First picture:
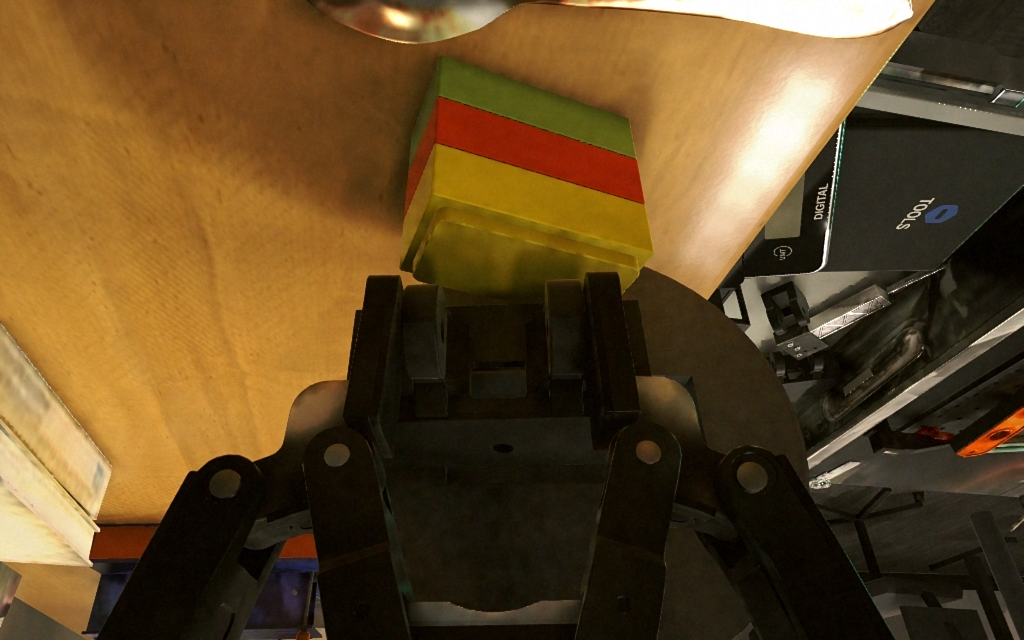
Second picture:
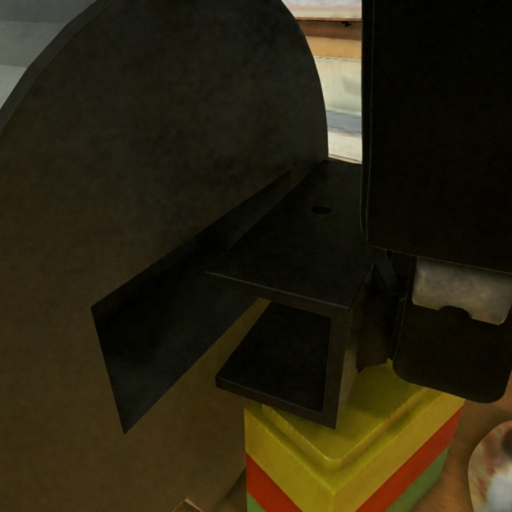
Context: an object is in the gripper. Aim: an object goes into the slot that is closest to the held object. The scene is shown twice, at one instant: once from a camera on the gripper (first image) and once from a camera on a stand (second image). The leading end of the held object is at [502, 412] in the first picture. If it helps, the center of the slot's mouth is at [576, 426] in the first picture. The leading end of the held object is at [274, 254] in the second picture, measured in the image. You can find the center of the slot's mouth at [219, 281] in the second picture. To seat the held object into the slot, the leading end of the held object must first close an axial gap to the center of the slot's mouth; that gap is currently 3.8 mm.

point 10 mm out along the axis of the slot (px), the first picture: [582, 411]
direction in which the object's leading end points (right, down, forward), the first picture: [0.03, 0.57, 0.82]
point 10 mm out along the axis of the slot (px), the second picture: [252, 293]
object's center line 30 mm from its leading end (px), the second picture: [378, 278]
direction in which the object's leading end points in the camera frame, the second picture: [-0.89, -0.22, 0.39]
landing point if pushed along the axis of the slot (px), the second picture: [263, 251]
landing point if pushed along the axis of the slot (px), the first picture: [501, 418]

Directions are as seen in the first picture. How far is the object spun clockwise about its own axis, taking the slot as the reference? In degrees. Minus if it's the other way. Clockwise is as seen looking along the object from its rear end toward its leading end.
0

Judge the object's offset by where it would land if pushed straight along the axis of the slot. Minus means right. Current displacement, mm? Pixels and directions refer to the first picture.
22.3 mm

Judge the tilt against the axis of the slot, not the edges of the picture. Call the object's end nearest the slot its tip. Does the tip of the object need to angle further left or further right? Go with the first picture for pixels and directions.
Further left

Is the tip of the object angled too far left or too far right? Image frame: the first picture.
Too far right

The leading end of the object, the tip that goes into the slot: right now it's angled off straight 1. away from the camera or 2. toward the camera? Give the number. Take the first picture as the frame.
1

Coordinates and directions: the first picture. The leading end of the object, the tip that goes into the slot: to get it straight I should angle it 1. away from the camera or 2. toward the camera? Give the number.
2

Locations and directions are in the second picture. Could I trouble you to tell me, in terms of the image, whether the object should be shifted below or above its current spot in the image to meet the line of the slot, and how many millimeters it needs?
Below, 11.6 mm

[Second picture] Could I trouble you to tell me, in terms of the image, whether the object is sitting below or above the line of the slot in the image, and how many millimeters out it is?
Above, 11.6 mm

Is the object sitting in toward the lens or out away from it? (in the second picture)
out

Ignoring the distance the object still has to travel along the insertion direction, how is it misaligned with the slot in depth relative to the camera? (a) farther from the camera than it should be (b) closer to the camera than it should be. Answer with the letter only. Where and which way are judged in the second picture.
a
